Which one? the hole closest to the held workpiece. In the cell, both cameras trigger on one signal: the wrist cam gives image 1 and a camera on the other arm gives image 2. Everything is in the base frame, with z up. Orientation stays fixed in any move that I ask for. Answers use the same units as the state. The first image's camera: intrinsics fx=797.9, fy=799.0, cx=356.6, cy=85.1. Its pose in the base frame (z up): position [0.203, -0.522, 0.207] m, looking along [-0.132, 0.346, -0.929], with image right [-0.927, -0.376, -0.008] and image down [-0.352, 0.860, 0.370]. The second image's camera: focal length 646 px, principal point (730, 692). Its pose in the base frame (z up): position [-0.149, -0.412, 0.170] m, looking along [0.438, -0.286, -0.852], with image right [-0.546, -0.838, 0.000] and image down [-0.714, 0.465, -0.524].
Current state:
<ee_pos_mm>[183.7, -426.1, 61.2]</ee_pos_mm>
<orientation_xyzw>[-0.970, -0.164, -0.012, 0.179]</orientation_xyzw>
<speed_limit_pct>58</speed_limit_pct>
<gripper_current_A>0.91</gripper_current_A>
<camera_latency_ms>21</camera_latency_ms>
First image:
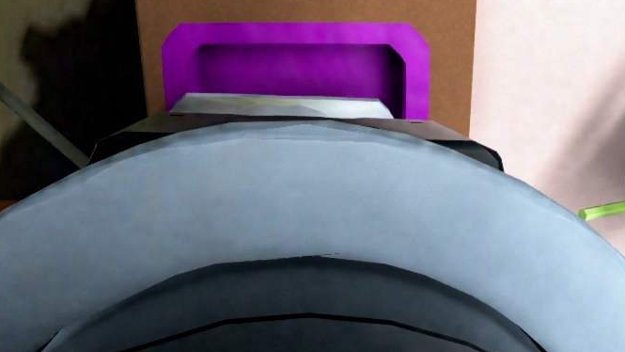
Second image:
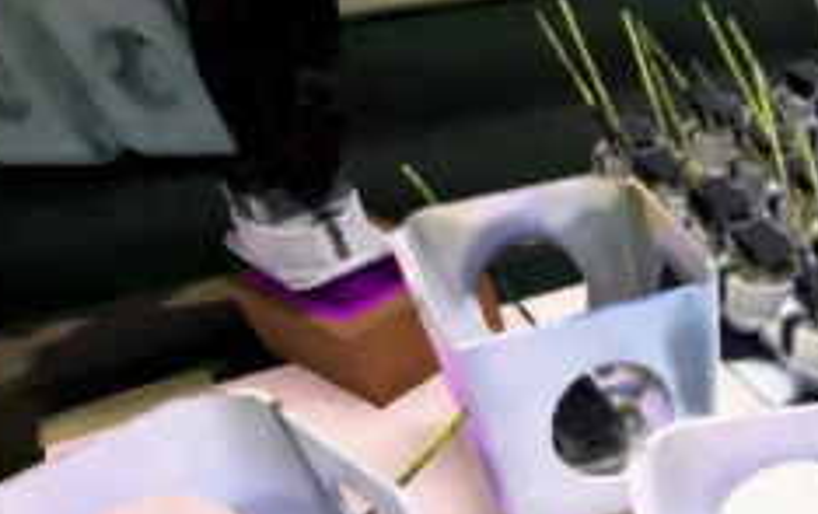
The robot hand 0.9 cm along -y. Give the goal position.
[183.7, -435.1, 61.2]
